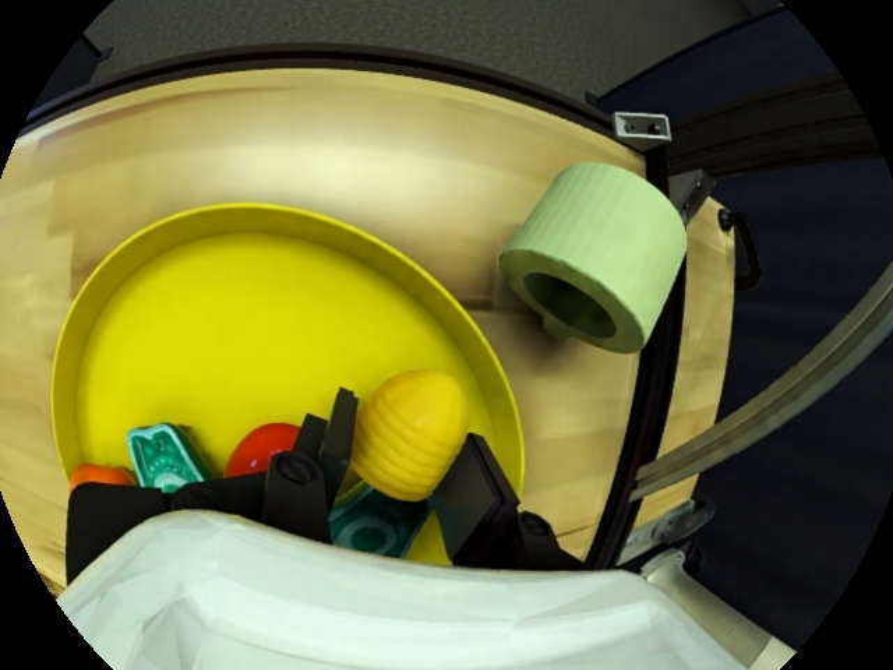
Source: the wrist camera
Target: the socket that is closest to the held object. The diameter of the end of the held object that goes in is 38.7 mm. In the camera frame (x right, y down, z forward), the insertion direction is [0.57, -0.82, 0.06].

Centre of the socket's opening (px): [568, 307]
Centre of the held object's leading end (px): [451, 375]
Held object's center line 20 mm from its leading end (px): [418, 419]
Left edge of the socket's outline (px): [523, 277]
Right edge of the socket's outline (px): [611, 337]
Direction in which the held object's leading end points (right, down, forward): [0.58, -0.81, -0.11]
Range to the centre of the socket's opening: 12.1 cm
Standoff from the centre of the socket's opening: 44 mm
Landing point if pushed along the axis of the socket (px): [520, 273]
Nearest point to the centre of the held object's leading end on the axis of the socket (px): [502, 410]
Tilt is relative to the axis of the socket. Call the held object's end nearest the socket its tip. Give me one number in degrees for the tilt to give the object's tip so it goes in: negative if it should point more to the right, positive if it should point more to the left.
+2.5°
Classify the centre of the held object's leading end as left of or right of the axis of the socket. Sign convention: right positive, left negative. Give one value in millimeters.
-21
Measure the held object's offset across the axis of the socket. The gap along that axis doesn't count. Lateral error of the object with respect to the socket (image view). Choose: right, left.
Left
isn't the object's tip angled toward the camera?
yes
